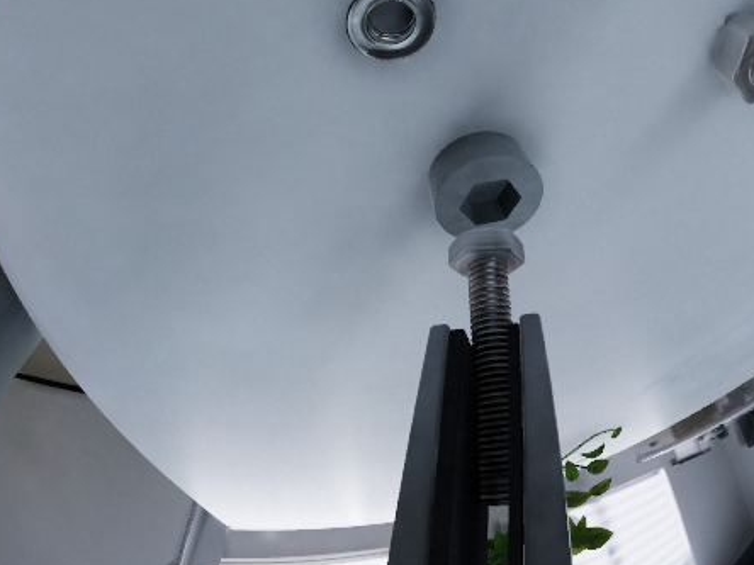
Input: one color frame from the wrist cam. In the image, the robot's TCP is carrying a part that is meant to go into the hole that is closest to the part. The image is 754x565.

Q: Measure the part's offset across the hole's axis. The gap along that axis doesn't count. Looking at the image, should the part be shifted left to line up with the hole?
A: No
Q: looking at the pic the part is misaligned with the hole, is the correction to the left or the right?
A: to the right
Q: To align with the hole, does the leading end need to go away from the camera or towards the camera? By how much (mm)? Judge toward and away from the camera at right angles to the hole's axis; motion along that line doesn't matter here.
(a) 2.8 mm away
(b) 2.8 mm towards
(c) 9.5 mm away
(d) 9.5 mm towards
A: c
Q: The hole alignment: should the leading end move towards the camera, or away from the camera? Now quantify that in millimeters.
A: Away, 9.5 mm
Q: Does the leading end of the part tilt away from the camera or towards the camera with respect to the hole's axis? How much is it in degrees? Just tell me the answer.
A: Towards, 9°
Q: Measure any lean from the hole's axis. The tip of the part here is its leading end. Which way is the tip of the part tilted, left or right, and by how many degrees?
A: Right, 13 degrees
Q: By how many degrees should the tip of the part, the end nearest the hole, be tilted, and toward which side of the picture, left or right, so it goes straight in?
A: 13° to the left
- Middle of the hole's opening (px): [490, 203]
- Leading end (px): [485, 244]
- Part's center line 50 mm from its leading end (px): [499, 457]
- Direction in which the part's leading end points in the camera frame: [-0.05, -0.92, 0.39]
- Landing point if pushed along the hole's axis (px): [465, 187]
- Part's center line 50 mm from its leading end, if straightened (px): [552, 444]
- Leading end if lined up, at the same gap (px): [513, 258]
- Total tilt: 16°
